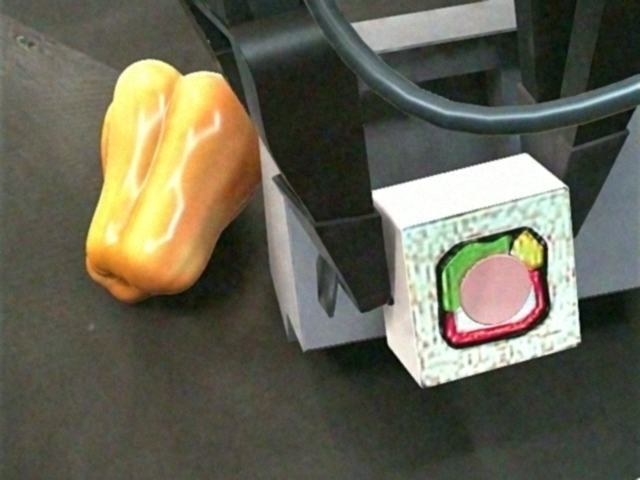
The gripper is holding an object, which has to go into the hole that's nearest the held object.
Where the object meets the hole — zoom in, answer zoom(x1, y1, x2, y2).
zoom(250, 0, 640, 390)
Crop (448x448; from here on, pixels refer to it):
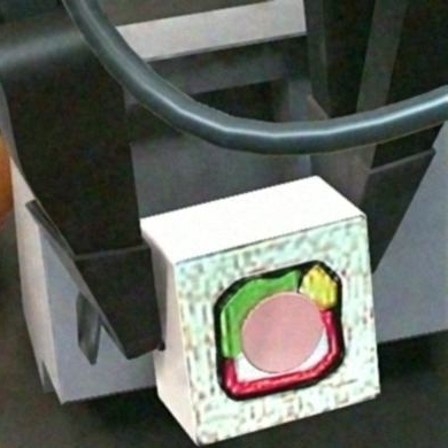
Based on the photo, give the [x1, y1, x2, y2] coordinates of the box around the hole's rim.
[94, 77, 300, 296]
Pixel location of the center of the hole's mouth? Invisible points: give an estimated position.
[200, 188]
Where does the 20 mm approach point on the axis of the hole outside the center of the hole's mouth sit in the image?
[225, 224]
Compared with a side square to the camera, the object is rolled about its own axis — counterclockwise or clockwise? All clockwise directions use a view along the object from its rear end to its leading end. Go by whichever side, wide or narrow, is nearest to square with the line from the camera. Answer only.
Clockwise
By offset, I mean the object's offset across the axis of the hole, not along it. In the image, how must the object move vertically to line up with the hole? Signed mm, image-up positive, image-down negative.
+9.3 mm
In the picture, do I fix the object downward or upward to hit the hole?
Fix it upward in the picture.
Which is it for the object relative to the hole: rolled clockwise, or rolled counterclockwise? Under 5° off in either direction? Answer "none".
none
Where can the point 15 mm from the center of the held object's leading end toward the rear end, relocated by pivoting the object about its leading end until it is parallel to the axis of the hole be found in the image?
[258, 318]
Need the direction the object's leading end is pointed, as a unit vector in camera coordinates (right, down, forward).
[-0.29, -0.37, 0.88]
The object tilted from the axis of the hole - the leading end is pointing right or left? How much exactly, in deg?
6.1° left
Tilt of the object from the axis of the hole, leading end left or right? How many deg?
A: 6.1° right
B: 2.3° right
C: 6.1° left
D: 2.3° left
C
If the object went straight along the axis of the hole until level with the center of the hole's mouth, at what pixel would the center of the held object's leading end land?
[199, 231]
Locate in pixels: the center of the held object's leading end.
[237, 287]
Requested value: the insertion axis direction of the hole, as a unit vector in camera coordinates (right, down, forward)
[-0.19, -0.38, 0.91]
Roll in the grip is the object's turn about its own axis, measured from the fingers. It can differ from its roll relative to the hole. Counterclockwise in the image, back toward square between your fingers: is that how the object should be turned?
Yes
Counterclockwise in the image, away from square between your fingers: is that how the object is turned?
No
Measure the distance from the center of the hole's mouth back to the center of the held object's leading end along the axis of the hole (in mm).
29.0
